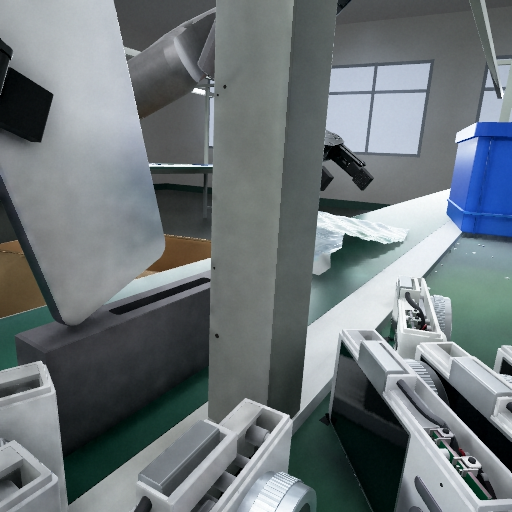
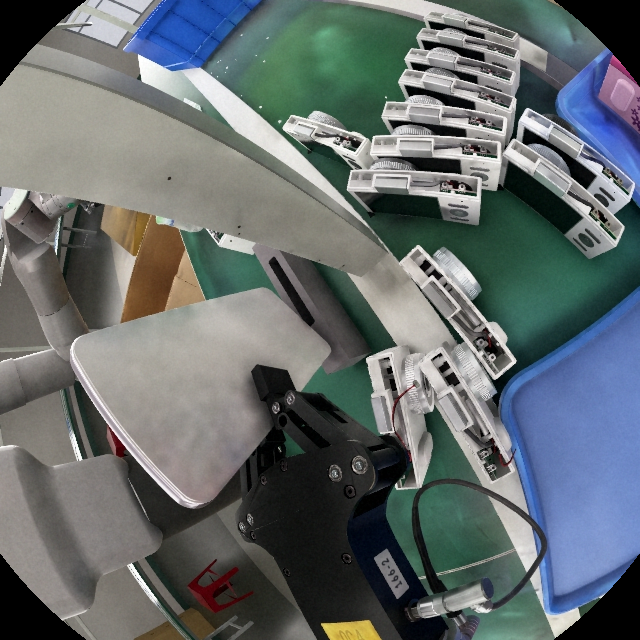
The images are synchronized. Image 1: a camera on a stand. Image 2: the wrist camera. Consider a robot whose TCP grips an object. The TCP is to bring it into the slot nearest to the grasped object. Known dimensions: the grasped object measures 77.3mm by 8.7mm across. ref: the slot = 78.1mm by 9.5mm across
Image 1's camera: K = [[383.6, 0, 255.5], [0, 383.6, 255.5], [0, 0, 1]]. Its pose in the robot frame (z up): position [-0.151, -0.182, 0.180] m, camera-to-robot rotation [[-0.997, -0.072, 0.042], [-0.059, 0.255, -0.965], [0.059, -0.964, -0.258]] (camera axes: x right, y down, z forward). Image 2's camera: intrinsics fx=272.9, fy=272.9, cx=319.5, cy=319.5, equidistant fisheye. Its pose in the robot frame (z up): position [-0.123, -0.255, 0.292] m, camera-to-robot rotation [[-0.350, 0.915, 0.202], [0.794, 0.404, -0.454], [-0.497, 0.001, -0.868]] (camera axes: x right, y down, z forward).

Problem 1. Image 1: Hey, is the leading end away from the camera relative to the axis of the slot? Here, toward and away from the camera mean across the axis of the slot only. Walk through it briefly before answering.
Image 1: leading end at (120, 286), slot at (167, 293)
Image 2: leading end at (296, 319), slot at (289, 289)
Let g be the gap along the axis, d the offset away from image 1's camera, and s the offset to the right in image 1
s ≈ -25.7 mm
In image 1 it looks 4.4 mm out along the axis: 0.93 g + 0.35 d + 0.02 s = 4.4
In image 2 it looks -9.3 mm out along the axis: 0.6 g + 0.8 d + 0.08 s = -9.3
Solving: g = 12.1 mm, d = -18.1 mm
Answer: No
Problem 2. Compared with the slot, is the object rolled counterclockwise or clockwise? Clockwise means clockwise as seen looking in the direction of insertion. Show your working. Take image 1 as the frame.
Across its leading end, its midline runs from (69, 327) to (159, 254)
Matched to the slot, that would run from (62, 324) to (165, 256)
So it's rolled about 9° counterclockwise
Answer: Counterclockwise
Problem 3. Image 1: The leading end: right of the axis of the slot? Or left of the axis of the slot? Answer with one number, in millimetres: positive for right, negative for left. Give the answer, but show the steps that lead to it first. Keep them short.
Leading end at (120, 286), slot at (167, 293)
Gap along the axis ≈ 12.1 mm
Pushed straight in, it lands at (120, 307)
Its miss has a component of 46.5 px left
Scale that way ≈ 1.81 px/mm
Offset = 46.5 / 1.81 = 25.7 mm
Answer: -25.7
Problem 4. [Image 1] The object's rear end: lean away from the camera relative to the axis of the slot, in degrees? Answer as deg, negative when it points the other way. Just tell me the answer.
-14
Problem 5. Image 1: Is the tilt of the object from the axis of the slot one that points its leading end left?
No
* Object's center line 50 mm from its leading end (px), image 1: (93, 199)
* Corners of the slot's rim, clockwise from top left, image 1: (106, 310), (203, 276), (214, 280), (118, 315)
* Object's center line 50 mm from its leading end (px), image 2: (269, 335)
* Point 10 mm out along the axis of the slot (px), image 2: (283, 288)
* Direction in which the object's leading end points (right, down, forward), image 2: [0.28, -0.21, 0.94]
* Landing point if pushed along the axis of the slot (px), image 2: (304, 319)
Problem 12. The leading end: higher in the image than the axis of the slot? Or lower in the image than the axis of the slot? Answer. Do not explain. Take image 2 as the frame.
Lower
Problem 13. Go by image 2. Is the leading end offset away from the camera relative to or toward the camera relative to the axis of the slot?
Toward
